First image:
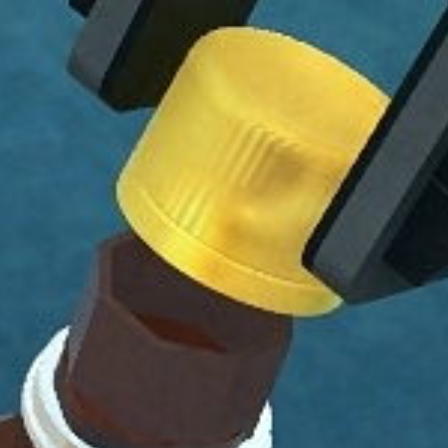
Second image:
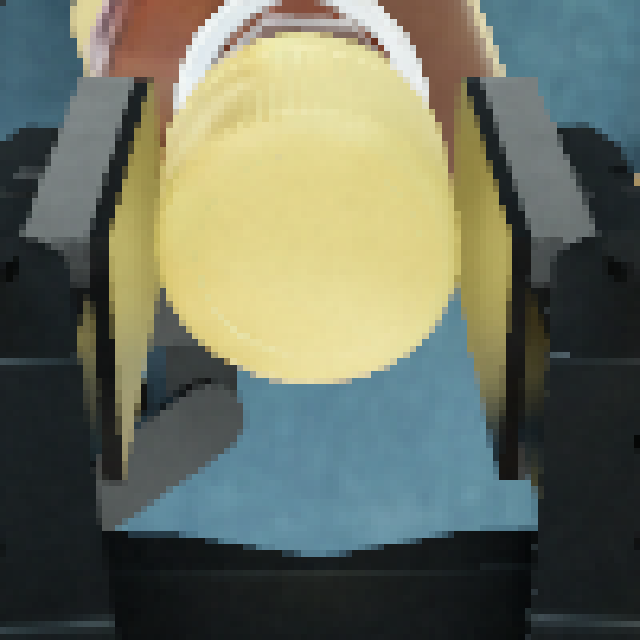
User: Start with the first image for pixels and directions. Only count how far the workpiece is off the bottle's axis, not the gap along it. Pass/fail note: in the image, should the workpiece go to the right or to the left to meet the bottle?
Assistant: To the left
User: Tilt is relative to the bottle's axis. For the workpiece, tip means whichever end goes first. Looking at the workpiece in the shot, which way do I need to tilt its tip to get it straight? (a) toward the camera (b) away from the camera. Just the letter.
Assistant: b
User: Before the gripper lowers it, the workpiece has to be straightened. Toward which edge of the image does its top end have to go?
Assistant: Left
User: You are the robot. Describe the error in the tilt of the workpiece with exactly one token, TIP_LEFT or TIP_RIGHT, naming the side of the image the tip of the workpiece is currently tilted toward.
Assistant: TIP_LEFT
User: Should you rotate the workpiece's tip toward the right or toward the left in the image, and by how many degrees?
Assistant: Toward the right, 7°
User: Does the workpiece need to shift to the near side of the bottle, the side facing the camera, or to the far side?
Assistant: near
